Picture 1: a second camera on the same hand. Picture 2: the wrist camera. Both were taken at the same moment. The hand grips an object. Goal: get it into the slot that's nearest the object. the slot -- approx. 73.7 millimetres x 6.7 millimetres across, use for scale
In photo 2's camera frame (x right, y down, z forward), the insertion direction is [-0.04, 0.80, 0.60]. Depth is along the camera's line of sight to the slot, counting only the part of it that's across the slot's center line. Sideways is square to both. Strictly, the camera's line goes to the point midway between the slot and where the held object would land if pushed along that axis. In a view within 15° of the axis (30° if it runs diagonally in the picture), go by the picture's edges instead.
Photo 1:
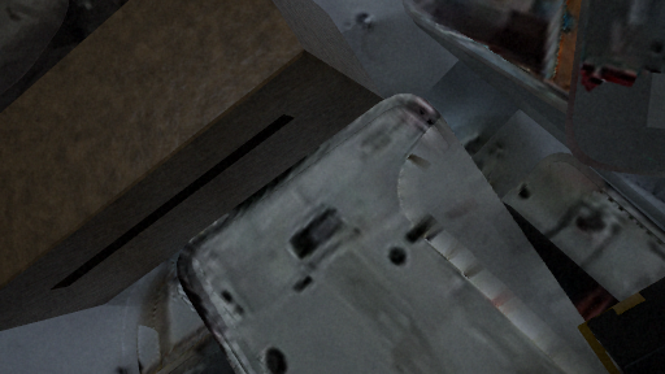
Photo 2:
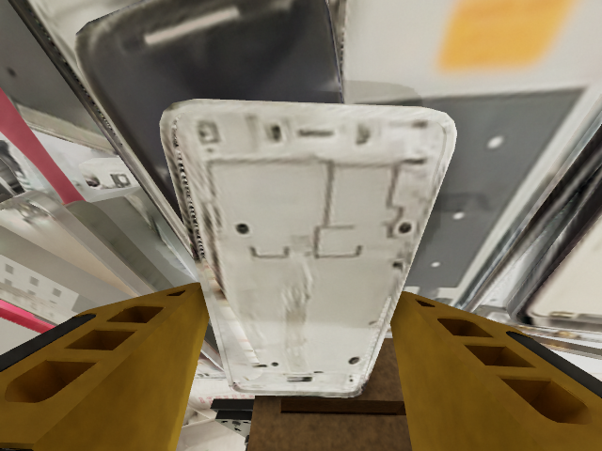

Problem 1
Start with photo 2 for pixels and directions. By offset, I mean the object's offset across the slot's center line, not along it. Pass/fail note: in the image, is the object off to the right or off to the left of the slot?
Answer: Off to the left

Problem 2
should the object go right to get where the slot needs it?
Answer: yes

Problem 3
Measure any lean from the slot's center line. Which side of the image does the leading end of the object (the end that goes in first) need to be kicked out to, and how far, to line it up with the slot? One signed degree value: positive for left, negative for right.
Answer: 2°

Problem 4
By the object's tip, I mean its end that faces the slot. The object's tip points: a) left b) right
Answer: b

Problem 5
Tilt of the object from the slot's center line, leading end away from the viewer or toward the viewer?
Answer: toward

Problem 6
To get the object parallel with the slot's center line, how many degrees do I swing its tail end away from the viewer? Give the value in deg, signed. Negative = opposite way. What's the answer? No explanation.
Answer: -5
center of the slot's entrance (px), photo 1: (166, 207)
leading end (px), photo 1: (284, 173)
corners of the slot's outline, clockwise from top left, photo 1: (48, 290), (283, 114), (295, 117), (68, 286)
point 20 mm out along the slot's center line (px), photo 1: (208, 281)
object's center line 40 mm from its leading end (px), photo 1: (383, 322)
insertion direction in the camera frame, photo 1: [-0.52, -0.83, 0.18]
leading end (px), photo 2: (296, 391)
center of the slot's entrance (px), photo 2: (344, 407)
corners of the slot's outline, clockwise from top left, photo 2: (280, 398), (406, 401), (411, 415), (279, 413)
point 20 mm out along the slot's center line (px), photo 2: (350, 394)
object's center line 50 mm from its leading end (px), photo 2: (299, 338)
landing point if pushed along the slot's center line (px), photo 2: (296, 396)
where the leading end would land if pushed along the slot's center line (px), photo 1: (265, 141)

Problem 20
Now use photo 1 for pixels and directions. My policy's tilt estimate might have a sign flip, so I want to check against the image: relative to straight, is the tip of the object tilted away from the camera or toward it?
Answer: The tip is tilted toward the camera.

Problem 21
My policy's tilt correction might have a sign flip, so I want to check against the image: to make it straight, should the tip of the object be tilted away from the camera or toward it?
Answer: The tip should be tilted away from the camera.
